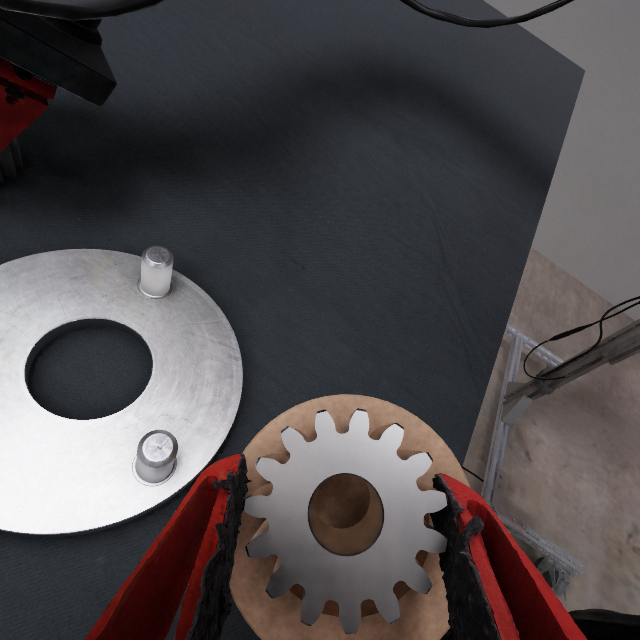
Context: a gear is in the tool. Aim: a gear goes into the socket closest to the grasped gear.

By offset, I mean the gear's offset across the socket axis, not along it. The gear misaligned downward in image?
No
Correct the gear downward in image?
Yes
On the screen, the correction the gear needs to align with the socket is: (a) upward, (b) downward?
(b) downward
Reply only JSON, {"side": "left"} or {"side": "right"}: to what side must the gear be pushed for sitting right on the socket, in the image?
{"side": "right"}
